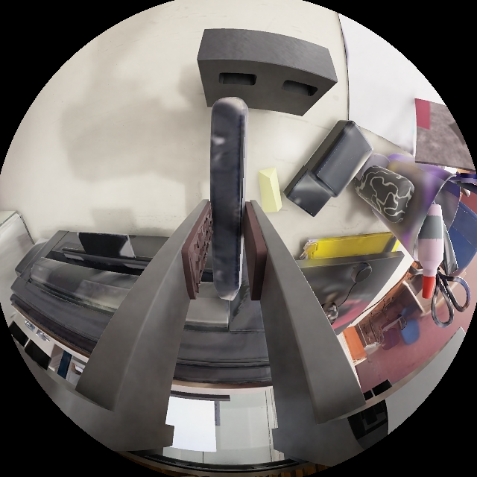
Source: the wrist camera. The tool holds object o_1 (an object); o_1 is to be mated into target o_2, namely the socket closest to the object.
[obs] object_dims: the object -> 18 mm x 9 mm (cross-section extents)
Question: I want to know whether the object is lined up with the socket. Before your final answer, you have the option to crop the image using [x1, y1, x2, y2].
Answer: [170, 50, 360, 240]
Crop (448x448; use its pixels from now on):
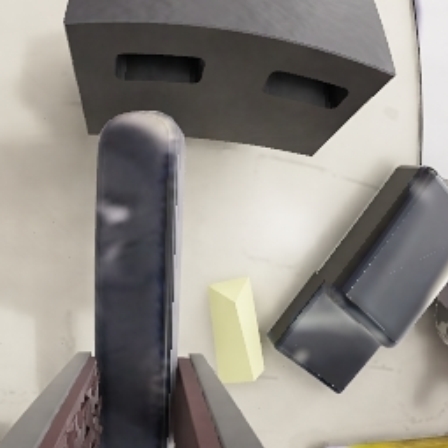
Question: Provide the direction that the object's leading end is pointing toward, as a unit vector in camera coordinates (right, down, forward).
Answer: [0.03, -0.91, -0.42]
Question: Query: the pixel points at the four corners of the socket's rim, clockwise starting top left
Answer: (113, 53), (206, 58), (199, 84), (115, 80)
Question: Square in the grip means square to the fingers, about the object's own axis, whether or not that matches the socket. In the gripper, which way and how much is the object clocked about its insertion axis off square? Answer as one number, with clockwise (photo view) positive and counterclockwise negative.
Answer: -15°
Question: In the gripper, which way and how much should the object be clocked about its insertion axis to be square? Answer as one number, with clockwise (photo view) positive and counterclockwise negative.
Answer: 15°
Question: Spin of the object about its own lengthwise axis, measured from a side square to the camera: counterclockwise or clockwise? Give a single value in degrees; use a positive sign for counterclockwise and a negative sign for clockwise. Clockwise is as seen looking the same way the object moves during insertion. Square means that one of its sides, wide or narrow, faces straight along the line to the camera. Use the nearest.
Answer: 17
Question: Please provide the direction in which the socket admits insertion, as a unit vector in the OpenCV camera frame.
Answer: [0.03, -0.97, -0.22]
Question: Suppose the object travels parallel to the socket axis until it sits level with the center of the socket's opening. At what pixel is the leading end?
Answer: (145, 76)
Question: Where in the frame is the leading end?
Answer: (143, 115)
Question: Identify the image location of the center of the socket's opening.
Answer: (159, 68)
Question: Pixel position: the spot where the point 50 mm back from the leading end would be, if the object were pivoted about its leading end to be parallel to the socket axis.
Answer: (133, 333)
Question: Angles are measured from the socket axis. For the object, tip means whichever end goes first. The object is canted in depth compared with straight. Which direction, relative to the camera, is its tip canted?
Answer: Toward the camera
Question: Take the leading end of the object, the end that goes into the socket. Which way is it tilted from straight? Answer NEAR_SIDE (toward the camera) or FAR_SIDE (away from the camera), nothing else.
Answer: NEAR_SIDE
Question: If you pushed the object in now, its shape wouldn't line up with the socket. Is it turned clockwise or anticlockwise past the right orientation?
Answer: It's turned anticlockwise past it.
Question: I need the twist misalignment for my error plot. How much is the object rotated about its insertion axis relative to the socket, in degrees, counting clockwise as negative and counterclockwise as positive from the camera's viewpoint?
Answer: 17°
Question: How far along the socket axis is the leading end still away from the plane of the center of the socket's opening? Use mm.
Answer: 12.3 mm
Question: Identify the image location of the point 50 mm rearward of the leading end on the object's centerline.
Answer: (136, 330)
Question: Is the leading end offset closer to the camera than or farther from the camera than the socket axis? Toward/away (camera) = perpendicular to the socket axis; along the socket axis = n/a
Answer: Farther
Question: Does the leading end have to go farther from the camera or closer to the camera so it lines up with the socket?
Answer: Closer
